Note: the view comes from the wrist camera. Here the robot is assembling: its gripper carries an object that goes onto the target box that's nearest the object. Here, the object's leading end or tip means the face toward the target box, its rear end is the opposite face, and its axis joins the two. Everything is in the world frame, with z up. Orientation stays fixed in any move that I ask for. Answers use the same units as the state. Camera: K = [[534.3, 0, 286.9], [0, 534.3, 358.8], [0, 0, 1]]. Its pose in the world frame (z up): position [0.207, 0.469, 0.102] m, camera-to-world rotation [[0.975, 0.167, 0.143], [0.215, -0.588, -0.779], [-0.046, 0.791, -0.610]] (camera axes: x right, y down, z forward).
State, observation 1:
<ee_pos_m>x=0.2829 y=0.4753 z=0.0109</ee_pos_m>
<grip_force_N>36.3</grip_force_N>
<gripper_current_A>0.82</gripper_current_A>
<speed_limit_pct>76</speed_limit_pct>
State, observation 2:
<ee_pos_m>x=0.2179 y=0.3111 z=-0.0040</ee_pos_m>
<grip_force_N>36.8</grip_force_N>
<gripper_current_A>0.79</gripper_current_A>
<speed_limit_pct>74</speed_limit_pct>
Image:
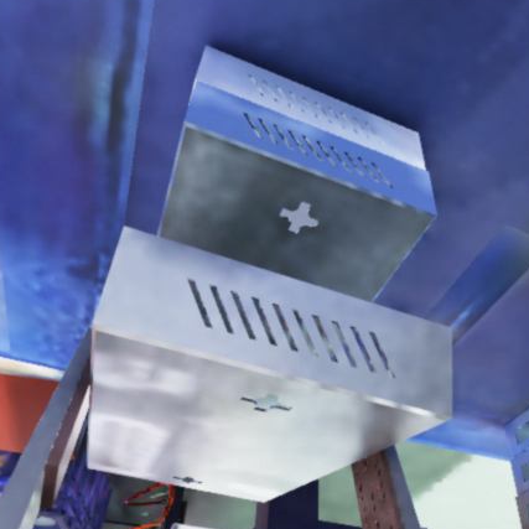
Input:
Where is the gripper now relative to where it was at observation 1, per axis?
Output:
x=-0.0650 y=-0.1642 z=-0.0149

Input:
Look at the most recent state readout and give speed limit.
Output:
74%

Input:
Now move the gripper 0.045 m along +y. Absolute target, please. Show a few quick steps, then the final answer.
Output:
Now at x=0.2179 y=0.3111 z=-0.0040
Move by x=0.0000 y=0.0450 z=0.0000
x: 0.2179 + 0.0000 = 0.2179
y: 0.3111 + 0.0450 = 0.3561
z: -0.0040 + 0.0000 = -0.0040
So: x=0.2179 y=0.3561 z=-0.0040

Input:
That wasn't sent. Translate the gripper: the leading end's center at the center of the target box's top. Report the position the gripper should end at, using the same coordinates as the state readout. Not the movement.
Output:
x=0.2226 y=0.3051 z=-0.0423
